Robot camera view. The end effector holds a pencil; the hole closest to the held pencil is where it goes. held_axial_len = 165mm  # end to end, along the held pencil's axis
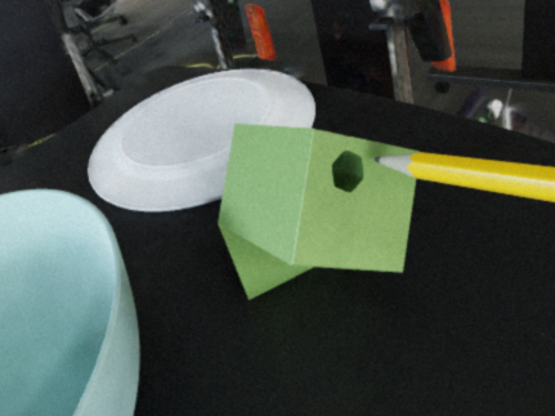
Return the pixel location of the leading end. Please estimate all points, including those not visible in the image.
(375,159)

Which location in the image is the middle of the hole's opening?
(348,171)

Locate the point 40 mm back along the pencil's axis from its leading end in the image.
(518,179)

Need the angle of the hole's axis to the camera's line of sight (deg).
43 degrees

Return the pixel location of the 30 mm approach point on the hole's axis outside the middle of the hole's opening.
(431,187)

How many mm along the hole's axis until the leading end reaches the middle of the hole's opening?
4.3 mm

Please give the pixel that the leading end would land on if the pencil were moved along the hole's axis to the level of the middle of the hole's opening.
(365,157)

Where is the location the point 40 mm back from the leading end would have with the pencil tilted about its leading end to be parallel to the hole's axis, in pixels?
(509,177)

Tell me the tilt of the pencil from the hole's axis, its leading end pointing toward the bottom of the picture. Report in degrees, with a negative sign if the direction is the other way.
0

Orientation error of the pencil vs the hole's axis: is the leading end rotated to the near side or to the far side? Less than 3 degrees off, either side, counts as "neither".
Near side

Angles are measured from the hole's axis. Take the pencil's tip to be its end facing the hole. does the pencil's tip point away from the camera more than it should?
no

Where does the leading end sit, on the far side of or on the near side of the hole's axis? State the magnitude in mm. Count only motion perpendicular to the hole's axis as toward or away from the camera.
Far side, 6.4 mm

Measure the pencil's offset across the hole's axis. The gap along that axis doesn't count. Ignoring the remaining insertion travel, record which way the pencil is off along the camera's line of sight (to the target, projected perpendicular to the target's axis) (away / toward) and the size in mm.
Away, 6.4 mm

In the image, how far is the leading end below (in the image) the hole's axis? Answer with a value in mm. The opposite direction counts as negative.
-5.3

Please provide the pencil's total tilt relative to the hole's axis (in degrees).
5 degrees
